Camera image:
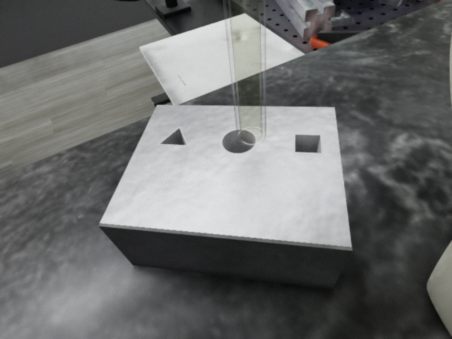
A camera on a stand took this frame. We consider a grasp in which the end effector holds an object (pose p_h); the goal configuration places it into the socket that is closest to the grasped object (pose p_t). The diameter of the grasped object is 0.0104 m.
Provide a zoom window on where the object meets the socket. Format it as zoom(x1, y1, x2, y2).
zoom(160, 50, 320, 210)
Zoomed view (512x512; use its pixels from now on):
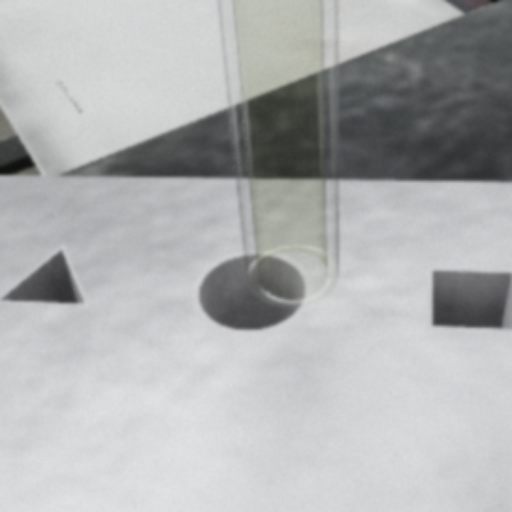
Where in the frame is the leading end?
(292, 275)
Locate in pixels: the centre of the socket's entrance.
(251, 291)
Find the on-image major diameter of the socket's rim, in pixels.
107 px
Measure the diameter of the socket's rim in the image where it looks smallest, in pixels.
75 px
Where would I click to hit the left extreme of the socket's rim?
(198, 295)
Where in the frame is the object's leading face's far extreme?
(289, 245)
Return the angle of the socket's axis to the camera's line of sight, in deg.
46 degrees
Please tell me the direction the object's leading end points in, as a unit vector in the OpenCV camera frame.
[0.11, 0.64, 0.76]
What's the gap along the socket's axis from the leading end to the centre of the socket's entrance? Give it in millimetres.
10 mm
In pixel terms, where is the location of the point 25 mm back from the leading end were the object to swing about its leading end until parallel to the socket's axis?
(282, 80)
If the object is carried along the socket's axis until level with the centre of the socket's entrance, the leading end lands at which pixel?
(295, 333)
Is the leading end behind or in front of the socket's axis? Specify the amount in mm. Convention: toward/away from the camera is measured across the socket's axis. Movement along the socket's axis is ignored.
in front, 8 mm
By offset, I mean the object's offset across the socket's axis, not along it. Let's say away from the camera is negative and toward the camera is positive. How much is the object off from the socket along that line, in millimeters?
+8 mm
